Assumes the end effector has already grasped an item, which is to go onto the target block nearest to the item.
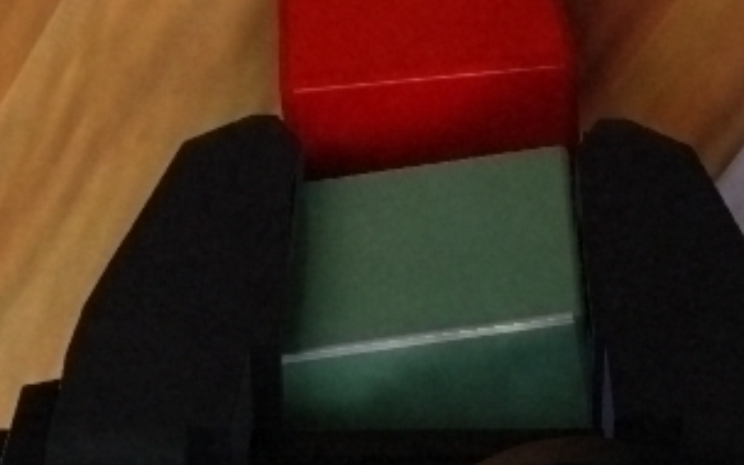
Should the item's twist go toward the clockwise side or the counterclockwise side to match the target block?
clockwise
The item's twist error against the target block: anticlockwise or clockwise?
The twist error is anticlockwise.
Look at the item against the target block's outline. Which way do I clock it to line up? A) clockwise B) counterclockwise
A
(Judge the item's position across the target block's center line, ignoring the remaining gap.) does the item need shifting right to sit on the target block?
yes
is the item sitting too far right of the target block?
no
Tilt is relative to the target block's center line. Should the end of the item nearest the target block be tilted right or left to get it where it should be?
left
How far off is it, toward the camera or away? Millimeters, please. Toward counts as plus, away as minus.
-4.0 mm
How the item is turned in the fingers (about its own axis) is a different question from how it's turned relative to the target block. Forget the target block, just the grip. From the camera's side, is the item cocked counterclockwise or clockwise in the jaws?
counterclockwise
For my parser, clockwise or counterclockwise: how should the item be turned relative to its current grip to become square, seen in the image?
clockwise
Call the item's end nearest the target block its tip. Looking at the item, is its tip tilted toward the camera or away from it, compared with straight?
away
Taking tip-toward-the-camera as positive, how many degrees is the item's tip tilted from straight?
-3 degrees
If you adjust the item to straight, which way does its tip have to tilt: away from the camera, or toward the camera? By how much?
Toward the camera, 3 degrees
